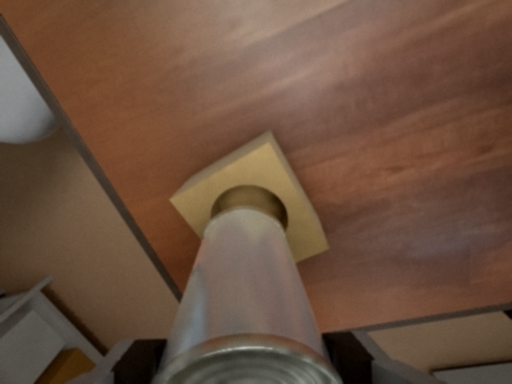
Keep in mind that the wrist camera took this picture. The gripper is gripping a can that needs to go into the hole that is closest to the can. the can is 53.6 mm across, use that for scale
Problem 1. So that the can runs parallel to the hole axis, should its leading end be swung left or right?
Right

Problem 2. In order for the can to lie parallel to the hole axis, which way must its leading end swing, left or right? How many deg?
Right, 6 degrees

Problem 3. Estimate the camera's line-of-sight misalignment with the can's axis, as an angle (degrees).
30 degrees

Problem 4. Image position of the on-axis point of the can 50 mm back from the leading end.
(245,307)

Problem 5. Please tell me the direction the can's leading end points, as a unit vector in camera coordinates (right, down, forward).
[-0.05, -0.30, 0.95]

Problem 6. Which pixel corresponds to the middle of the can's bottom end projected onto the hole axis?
(244,245)

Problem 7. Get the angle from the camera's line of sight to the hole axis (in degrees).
32 degrees

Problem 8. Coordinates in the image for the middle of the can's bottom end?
(244,245)

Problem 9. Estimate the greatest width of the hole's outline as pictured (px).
78 px

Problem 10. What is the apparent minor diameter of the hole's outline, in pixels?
67 px

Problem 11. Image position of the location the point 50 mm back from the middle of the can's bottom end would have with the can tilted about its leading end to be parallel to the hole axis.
(231,317)

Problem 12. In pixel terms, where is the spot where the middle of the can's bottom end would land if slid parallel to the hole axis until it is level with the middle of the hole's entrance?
(249,220)

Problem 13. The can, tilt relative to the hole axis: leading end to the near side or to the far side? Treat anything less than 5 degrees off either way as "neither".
Far side

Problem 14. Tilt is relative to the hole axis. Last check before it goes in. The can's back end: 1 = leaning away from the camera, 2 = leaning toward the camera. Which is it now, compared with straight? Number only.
2

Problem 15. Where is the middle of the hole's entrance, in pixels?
(249,220)

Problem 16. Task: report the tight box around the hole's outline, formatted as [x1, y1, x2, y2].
[210, 184, 288, 252]
